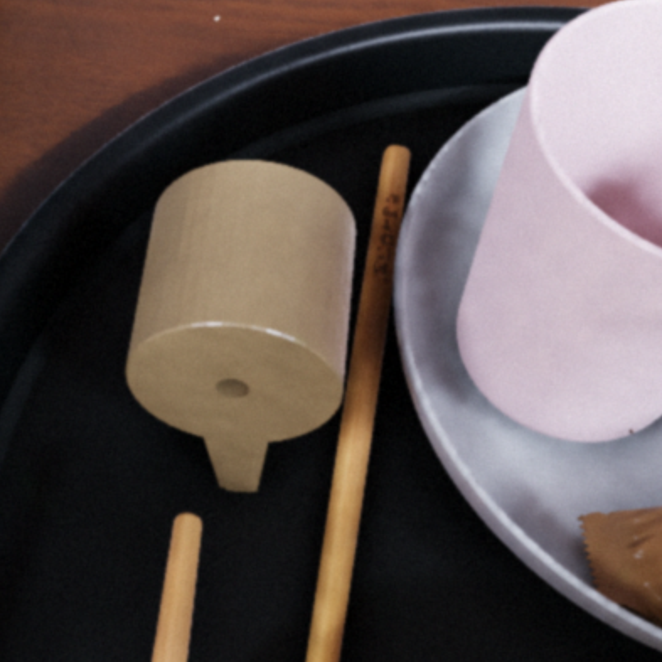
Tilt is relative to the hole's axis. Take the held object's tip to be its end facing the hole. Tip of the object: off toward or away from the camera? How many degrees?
Away, 7°
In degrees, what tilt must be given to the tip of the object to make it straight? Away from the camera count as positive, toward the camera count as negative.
-7°
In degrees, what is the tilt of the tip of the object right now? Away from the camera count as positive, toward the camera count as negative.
+7°
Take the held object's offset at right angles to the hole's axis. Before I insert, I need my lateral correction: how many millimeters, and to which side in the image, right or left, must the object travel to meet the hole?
5.2 mm, right
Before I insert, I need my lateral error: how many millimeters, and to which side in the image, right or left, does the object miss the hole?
5.2 mm, left
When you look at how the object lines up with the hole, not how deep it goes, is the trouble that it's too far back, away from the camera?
No
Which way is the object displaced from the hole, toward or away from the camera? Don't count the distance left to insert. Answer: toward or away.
toward
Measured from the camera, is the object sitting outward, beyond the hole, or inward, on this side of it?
Inward
